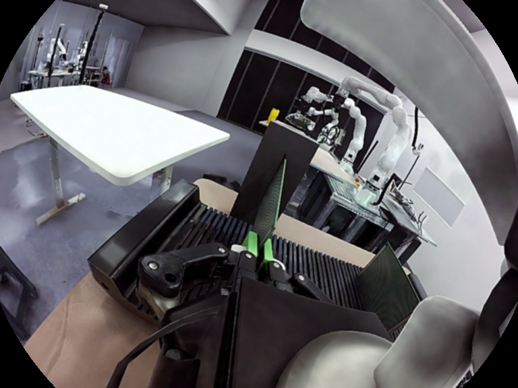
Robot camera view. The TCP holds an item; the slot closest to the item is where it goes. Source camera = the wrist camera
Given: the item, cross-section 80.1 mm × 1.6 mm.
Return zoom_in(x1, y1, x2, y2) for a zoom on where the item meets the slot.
zoom_in(230, 140, 360, 270)
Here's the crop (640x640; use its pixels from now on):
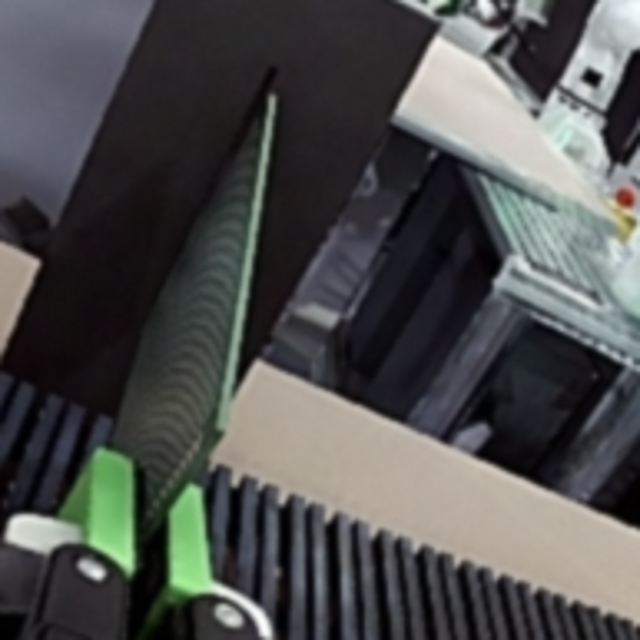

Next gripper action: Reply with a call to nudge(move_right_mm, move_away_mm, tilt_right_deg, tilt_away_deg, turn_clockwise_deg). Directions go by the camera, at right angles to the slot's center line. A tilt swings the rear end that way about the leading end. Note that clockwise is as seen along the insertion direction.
nudge(0.1, -1.9, 1, -10, -1)

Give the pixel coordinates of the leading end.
(206, 216)

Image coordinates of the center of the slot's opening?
(211, 195)

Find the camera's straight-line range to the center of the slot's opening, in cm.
26.6 cm

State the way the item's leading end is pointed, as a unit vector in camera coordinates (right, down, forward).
[0.18, -0.55, 0.82]

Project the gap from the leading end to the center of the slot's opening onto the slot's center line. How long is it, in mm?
Can't tell exactly at this size: roughly 0 to 25 mm. A closer look would help.

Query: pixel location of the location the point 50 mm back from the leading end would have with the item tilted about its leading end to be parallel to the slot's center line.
(188, 297)

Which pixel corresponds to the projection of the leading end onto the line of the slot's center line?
(208, 209)

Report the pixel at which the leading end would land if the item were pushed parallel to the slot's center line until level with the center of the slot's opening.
(209, 201)
